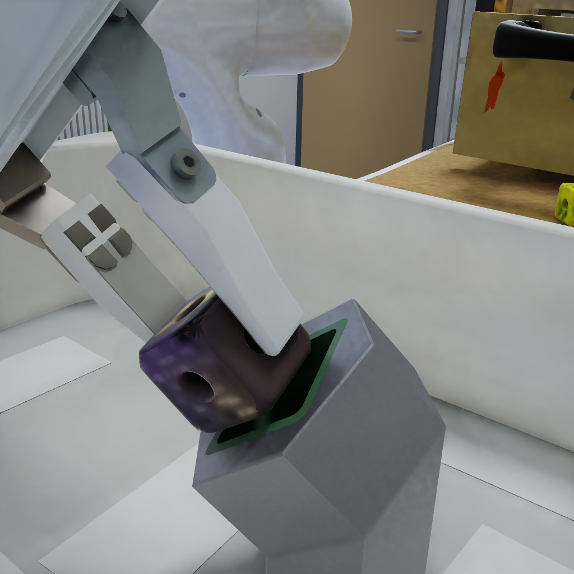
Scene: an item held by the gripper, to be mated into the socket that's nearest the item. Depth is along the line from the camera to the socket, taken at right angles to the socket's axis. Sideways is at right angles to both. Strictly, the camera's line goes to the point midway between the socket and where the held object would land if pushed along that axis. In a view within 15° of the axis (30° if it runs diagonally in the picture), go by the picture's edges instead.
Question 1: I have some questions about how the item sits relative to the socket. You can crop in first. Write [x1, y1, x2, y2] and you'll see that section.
[140, 230, 430, 520]
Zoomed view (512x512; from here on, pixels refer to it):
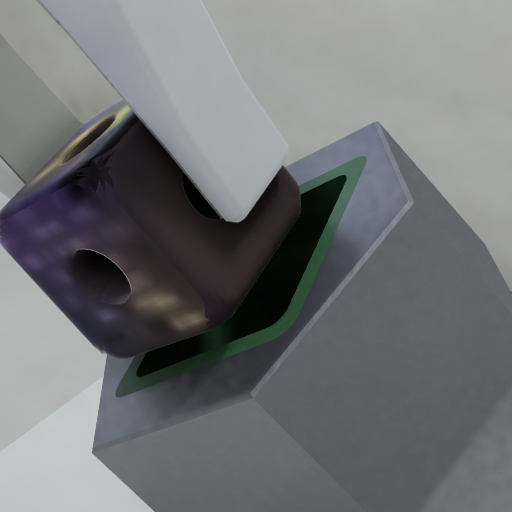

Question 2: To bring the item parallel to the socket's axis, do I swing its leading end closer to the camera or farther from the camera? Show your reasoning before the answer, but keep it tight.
If it were straight, the item would be seen about 70° from end-on
It's seen about 73° from end-on
Its back end leans 73 - 70 = 3° farther from the camera, so its leading end points closer to the camera
Final answer: farther

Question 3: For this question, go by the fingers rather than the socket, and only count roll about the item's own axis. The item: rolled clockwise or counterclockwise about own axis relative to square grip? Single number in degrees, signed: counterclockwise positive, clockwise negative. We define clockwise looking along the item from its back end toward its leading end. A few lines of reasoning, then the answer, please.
Across its leading end, its midline runs from (166, 351) to (255, 224)
Square in the fingers, that would run from (165, 351) to (256, 224)
So it's rolled about 1° counterclockwise
Final answer: 1

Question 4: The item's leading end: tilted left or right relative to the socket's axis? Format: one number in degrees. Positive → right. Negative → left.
-3

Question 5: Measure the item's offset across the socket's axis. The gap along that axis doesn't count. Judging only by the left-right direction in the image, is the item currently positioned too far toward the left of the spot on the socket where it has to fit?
Yes

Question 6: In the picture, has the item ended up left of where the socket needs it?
Yes

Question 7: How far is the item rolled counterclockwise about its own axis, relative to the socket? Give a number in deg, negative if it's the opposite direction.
-5

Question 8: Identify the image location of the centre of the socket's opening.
(242, 274)

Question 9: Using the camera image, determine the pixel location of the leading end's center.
(213, 284)

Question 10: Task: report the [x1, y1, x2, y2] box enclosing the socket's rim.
[130, 170, 351, 381]

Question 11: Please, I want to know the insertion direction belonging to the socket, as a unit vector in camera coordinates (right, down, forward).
[0.65, 0.72, 0.26]

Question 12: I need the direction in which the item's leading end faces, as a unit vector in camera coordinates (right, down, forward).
[0.62, 0.76, 0.21]

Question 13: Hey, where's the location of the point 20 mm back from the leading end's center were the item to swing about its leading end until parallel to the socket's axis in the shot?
(137, 206)
